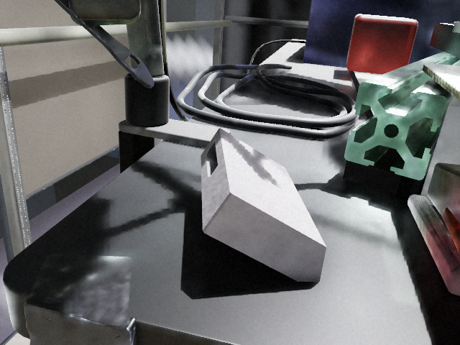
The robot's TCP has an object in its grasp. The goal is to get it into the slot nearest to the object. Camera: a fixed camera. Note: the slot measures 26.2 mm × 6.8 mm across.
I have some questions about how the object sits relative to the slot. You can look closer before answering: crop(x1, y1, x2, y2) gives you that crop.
crop(10, 0, 260, 250)
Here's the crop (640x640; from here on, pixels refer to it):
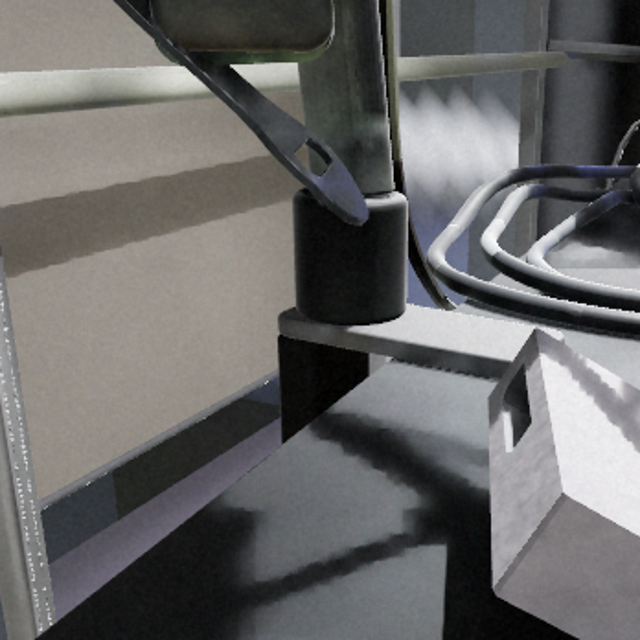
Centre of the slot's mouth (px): (515, 407)
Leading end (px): (366, 220)
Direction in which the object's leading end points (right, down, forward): [0.65, 0.66, 0.37]
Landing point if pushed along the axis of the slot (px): (562, 340)

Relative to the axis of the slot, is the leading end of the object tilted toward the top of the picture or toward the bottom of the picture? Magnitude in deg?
Down, 14°

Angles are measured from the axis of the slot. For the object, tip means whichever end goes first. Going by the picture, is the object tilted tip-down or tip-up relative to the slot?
tip-down

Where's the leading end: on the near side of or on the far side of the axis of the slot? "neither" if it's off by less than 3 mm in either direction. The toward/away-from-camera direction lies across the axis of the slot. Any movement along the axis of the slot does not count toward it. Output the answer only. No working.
Near side

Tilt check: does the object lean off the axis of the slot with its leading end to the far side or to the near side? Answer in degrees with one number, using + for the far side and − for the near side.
6

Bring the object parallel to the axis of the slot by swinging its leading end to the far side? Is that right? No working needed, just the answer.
No

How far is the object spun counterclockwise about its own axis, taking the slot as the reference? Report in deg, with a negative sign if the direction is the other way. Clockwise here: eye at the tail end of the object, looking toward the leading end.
-2

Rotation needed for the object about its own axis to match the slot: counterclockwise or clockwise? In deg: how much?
Counterclockwise, 2°
